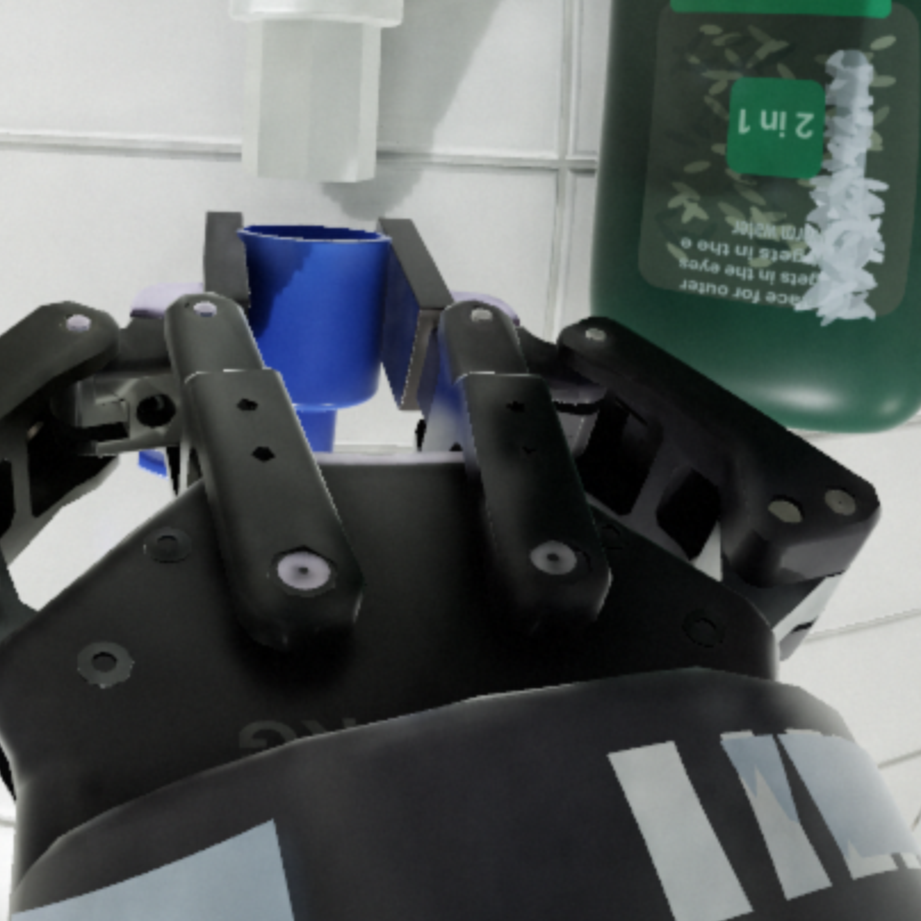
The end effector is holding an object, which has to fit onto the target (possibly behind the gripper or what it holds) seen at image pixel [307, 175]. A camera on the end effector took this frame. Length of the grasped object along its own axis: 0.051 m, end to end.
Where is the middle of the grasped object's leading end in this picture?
(313, 232)
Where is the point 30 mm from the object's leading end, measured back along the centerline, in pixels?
(303, 384)
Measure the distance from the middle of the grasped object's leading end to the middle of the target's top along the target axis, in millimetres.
10.8 mm
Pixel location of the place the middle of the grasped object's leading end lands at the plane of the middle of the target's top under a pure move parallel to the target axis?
(316, 175)
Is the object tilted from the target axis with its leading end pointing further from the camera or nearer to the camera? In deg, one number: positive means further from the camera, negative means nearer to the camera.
3
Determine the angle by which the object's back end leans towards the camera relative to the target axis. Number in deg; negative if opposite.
3
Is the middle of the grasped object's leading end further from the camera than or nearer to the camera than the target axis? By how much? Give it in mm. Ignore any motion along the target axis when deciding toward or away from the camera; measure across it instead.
Can't tell exactly from this view: somewhere between 11.0 mm nearer and 10.0 mm further. A closer look or another angle would help.
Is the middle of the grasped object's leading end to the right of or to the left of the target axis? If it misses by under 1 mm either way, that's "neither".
Right
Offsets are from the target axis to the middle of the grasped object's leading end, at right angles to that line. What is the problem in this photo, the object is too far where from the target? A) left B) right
B
